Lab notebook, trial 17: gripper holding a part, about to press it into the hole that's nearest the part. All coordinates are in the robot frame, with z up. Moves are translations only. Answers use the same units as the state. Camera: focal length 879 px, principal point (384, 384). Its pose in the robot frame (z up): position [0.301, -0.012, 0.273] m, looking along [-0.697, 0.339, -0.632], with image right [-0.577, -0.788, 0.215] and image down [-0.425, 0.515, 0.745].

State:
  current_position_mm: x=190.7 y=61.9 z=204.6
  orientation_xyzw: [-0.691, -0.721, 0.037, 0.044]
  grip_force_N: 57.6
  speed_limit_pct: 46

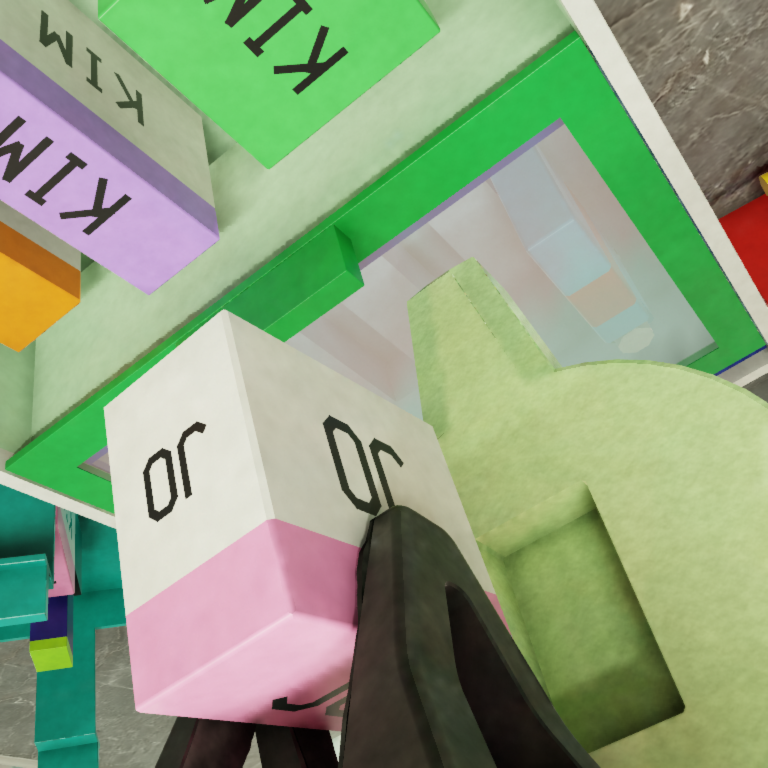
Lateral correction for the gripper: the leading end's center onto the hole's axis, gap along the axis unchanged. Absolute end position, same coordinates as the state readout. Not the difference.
x=190.7 y=48.1 z=210.7

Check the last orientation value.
[-0.691, -0.721, 0.037, 0.044]
